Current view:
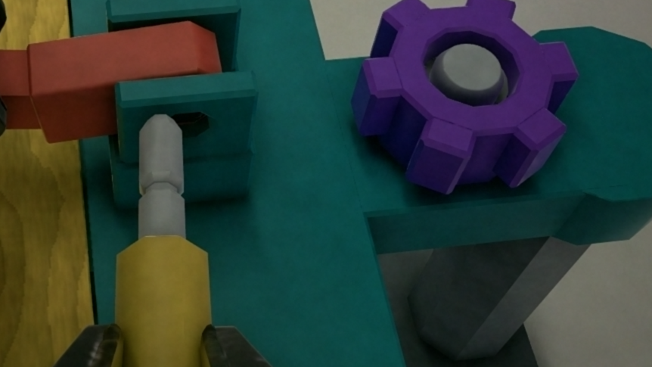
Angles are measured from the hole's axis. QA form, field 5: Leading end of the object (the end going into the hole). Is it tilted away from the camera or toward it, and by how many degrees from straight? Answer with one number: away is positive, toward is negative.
13°
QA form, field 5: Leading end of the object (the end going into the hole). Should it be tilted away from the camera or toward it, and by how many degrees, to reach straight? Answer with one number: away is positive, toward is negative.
-13°
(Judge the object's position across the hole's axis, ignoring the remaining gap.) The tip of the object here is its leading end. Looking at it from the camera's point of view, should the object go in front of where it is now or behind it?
behind
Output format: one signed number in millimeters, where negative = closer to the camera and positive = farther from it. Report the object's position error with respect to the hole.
-9.2
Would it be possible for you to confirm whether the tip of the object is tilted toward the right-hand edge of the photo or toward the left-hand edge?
It is tilted toward the right-hand edge.
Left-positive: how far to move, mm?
-5.2 mm
